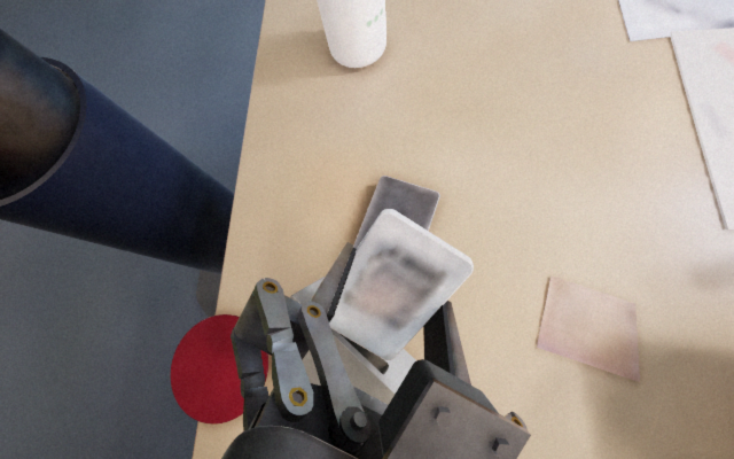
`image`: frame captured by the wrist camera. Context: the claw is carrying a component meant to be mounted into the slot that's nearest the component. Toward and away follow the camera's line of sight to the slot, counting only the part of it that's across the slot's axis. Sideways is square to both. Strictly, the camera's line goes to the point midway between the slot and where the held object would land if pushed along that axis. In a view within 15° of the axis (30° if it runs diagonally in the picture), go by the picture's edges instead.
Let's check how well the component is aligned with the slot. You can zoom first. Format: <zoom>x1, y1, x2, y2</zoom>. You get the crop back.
<zoom>190, 169, 480, 459</zoom>
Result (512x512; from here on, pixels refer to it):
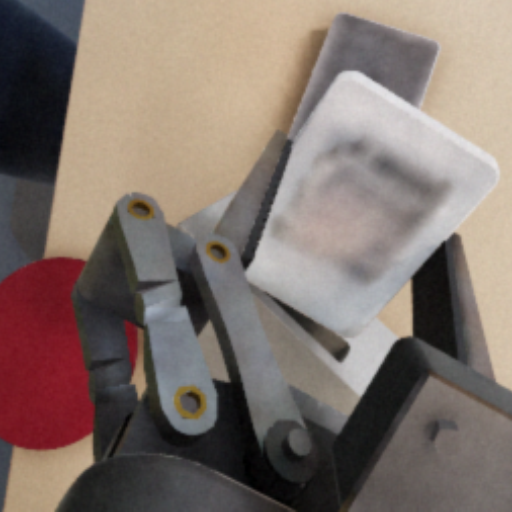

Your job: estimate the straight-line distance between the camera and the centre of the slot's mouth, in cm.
24.6 cm

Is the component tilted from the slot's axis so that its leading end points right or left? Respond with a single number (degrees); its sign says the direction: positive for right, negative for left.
-1.0

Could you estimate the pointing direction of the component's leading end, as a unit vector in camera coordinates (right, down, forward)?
[-0.51, 0.76, 0.41]

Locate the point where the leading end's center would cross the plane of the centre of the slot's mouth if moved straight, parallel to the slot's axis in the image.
[274, 310]

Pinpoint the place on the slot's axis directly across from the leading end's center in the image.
[296, 283]

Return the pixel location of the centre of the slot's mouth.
[285, 298]

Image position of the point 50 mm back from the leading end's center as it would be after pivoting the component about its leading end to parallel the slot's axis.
[352, 207]

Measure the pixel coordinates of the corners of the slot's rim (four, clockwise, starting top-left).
[220, 250], [236, 238], [352, 347], [341, 364]

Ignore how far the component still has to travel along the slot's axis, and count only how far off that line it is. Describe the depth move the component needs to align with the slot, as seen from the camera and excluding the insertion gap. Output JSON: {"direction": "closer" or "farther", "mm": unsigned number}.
{"direction": "farther", "mm": 9.6}

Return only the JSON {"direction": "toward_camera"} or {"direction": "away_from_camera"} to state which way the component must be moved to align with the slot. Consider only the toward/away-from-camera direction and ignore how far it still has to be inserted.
{"direction": "away_from_camera"}

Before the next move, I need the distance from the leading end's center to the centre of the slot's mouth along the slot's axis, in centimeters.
0.92 cm

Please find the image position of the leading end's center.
[285, 296]

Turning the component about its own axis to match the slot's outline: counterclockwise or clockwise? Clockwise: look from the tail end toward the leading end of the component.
Clockwise

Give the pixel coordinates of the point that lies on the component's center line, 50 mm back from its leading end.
[354, 208]

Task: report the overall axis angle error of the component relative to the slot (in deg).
1.2 degrees
